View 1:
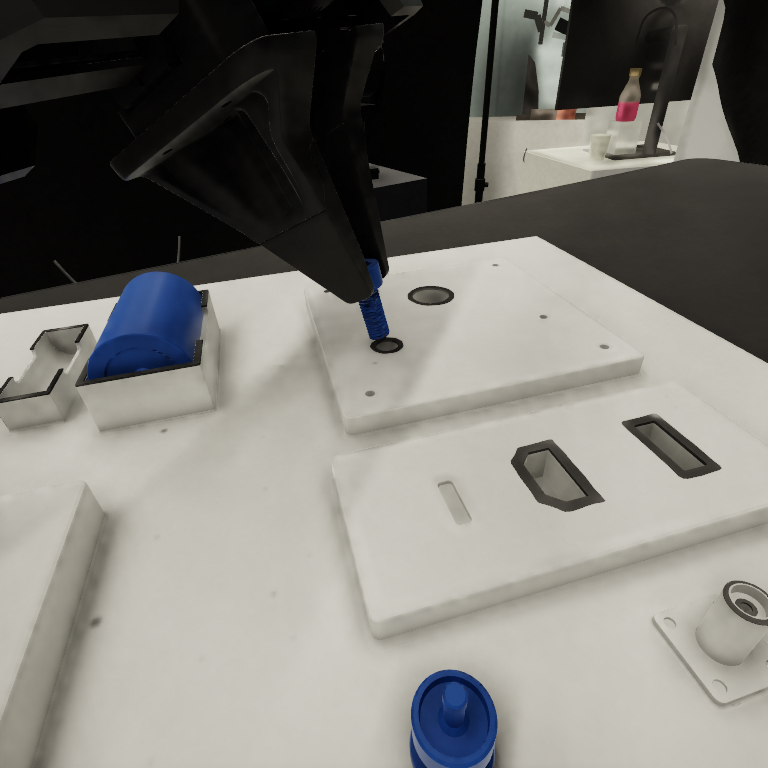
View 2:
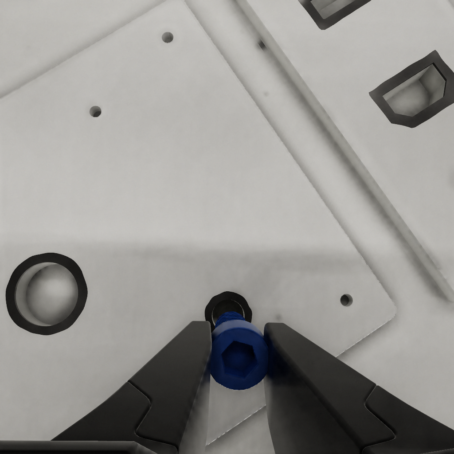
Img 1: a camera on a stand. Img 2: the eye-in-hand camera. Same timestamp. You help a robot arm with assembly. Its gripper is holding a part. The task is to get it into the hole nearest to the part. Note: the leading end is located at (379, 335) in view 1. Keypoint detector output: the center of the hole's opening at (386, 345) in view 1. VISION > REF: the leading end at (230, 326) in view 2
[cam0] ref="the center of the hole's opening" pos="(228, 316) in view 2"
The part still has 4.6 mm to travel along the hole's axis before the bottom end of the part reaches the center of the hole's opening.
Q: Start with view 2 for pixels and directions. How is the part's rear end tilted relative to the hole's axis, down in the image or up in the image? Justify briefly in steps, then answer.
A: Leading end at (230, 326)
20 mm back along its center line: (236, 347)
If it were straight, that would be at (231, 330)
The difference has a component of 16.5 px down in the image
At about 4.68 px/mm, that's 16.5 / 4.68 = 3.5 mm
Its rear end leans asin(3.5 / 20) = 10° that way, so its leading end points up in the image
Final answer: Down
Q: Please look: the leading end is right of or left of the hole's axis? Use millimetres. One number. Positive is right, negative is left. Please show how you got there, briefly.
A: Leading end at (230, 326), hole at (228, 316)
Gap along the axis ≈ 4.6 mm
Pushed straight in, it lands at (230, 325)
Its miss has a component of 2.5 px right
Scale that way ≈ 3.74 px/mm
Offset = 2.5 / 3.74 = 0.7 mm
Final answer: +0.7
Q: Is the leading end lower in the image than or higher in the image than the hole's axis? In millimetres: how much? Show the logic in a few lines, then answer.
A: Leading end at (230, 326), hole at (228, 316)
Gap along the axis ≈ 4.6 mm
Pushed straight in, it lands at (230, 325)
Its miss has a component of 9.7 px down in the image
Scale that way ≈ 3.8 px/mm
Offset = 9.7 / 3.8 = 2.6 mm
Final answer: Lower, 2.6 mm
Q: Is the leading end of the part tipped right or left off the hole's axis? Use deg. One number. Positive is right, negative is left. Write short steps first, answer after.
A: Leading end at (230, 326)
20 mm back along its center line: (236, 347)
If it were straight, that would be at (231, 330)
The difference has a component of 5.1 px right
At about 4.58 px/mm, that's 5.1 / 4.58 = 1.1 mm
Its rear end leans asin(1.1 / 20) = 3° that way, so its leading end points left
Final answer: -3
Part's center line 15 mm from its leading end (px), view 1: (370, 300)
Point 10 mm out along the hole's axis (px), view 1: (385, 322)
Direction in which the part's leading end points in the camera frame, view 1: [0.23, 0.80, 0.56]
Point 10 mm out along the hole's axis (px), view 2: (228, 317)
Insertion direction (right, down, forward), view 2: [0.00, 0.15, 0.99]
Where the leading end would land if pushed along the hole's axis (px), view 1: (380, 345)
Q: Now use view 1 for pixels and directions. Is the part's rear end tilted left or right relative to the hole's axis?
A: Left
